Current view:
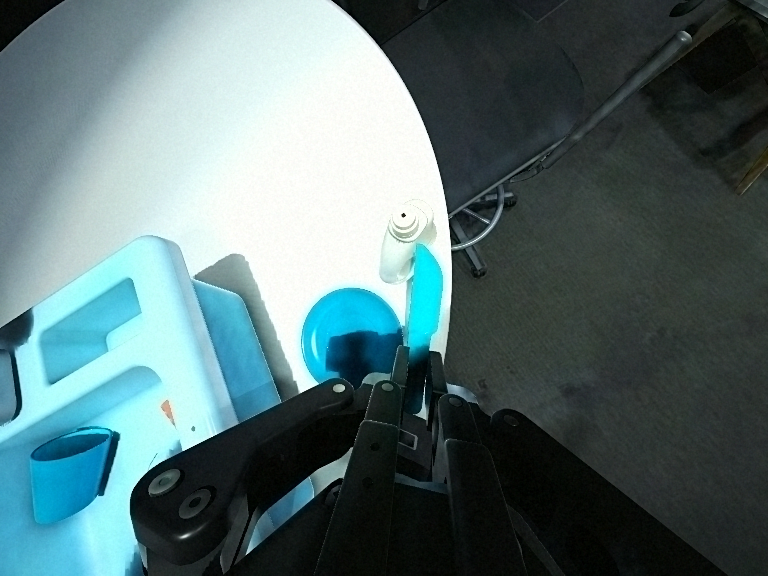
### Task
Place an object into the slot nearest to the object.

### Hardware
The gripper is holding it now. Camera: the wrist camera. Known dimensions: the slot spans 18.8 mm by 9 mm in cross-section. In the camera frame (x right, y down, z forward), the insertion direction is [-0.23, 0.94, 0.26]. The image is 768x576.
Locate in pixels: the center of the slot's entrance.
(400, 435)

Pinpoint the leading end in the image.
(410, 412)

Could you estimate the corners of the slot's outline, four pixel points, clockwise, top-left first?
(388, 424), (415, 436), (413, 448), (385, 435)

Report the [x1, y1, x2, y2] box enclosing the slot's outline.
[385, 424, 415, 448]

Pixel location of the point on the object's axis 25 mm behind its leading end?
(414, 378)

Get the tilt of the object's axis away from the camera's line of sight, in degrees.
48°

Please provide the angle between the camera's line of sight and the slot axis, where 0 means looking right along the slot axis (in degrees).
44°

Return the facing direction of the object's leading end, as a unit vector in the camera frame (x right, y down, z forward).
[-0.07, 0.97, 0.24]

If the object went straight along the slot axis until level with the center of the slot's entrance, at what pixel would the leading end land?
(402, 435)

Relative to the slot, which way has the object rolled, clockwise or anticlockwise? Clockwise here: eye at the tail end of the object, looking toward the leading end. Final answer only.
Anticlockwise

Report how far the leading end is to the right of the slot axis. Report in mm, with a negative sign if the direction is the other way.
1

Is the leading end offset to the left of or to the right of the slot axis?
Right

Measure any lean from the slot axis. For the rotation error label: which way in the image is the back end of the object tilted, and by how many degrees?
Left, 10°
